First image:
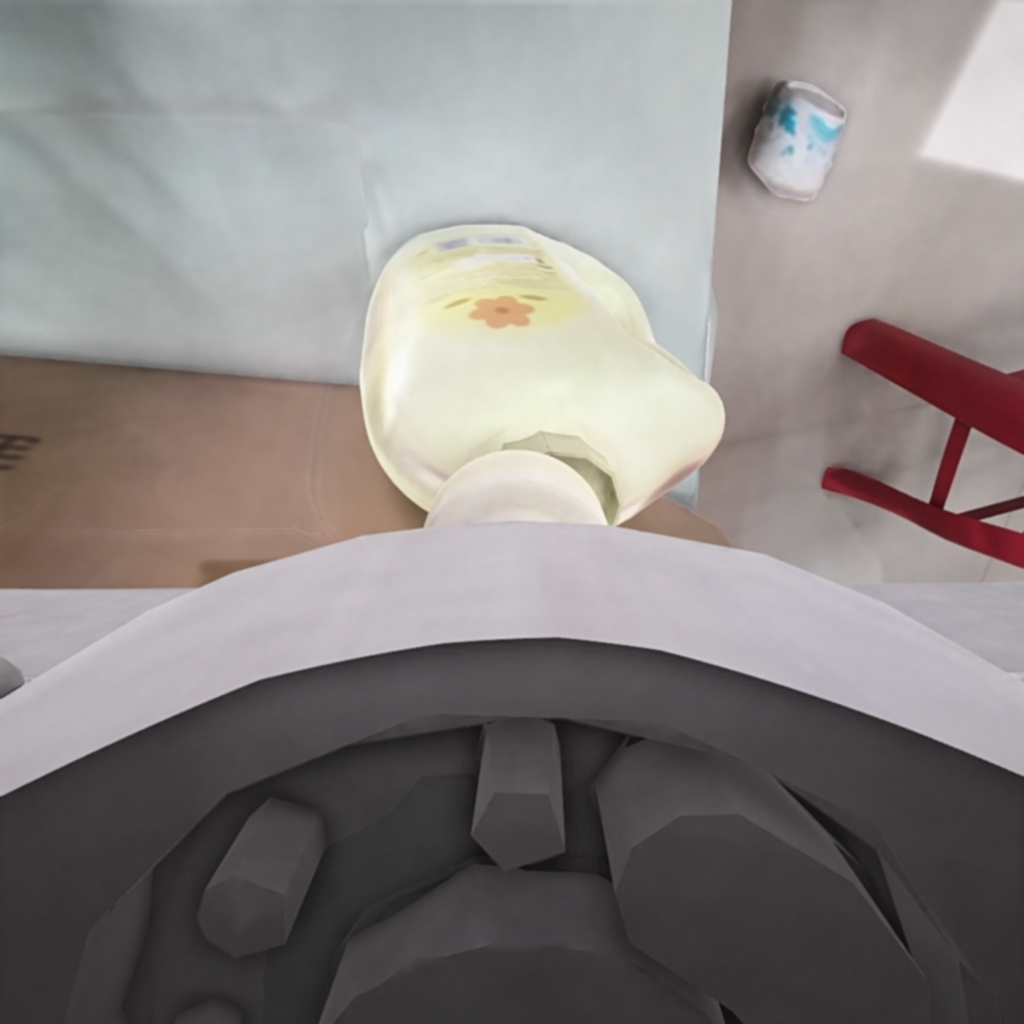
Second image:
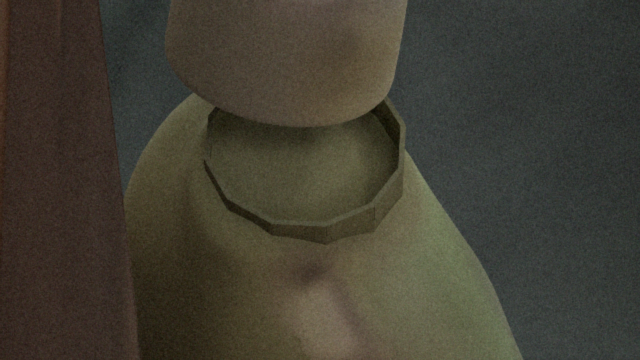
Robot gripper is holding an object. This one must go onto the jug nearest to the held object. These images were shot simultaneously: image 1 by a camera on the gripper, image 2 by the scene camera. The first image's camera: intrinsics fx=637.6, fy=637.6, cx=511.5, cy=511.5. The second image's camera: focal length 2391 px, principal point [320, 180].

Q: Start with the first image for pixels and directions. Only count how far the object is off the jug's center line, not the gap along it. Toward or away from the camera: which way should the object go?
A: Away from the camera
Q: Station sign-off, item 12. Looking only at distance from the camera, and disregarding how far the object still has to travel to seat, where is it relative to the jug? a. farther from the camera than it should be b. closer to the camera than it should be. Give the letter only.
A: b
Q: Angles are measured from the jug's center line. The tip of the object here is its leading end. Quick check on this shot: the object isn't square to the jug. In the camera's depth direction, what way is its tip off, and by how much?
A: Away from the camera, 21.5°
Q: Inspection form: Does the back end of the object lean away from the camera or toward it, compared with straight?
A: The back end leans 21.5° toward the camera.
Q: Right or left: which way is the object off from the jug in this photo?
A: It's off to the left.
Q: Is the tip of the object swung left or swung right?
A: It's swung right.
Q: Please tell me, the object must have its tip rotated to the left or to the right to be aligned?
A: To the left.
